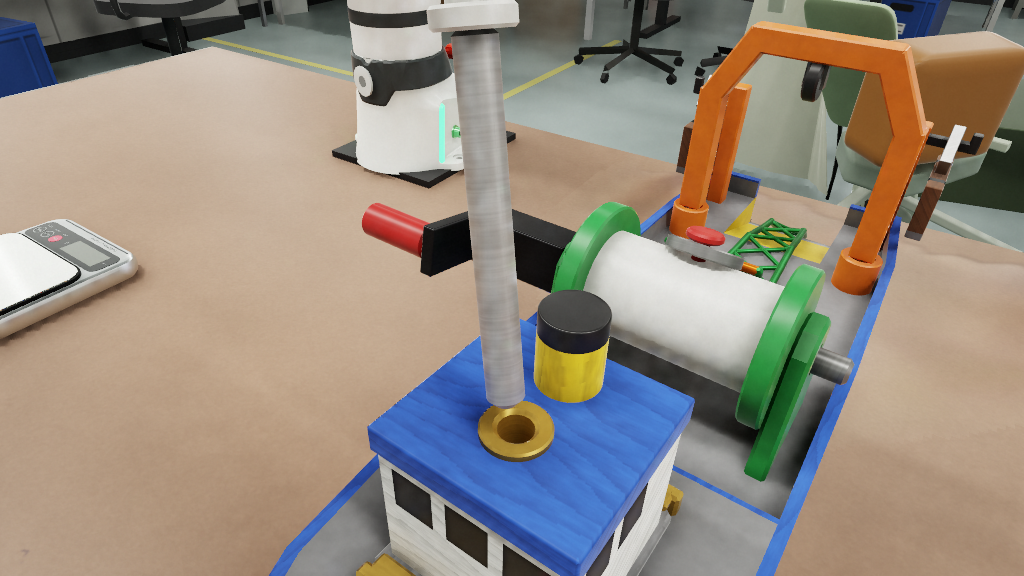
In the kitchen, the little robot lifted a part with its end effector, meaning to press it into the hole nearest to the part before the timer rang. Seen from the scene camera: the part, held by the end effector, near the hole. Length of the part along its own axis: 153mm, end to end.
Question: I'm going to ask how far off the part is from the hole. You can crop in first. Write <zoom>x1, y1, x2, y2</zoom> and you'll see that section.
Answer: <zoom>400, 260, 620, 480</zoom>
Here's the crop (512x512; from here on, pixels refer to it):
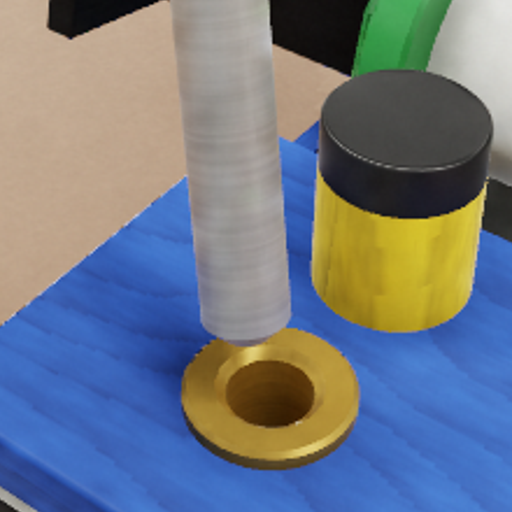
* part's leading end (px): (247, 333)
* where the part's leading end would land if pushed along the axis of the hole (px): (245, 413)
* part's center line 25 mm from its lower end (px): (225, 74)

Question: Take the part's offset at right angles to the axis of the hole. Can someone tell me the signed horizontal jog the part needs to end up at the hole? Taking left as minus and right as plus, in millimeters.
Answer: +2.2 mm

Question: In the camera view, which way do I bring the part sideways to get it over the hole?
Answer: To the right
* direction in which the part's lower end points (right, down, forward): [0.07, 0.92, 0.37]
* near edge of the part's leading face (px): (245, 356)

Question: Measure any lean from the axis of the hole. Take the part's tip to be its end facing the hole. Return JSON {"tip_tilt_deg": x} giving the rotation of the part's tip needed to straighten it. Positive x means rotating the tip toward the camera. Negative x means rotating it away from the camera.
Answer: {"tip_tilt_deg": -13}

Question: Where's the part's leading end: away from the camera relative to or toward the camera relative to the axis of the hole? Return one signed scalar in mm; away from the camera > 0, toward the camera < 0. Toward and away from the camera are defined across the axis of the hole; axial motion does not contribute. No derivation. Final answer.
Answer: -3.5

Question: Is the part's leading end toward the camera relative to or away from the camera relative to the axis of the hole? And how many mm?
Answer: toward, 3.5 mm
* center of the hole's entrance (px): (270, 385)

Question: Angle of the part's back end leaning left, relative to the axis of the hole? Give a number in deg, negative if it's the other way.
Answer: 6
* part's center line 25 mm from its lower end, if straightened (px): (253, 107)
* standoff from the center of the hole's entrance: 10.4 mm
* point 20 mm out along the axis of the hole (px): (276, 226)
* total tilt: 14 degrees
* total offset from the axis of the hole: 4.2 mm
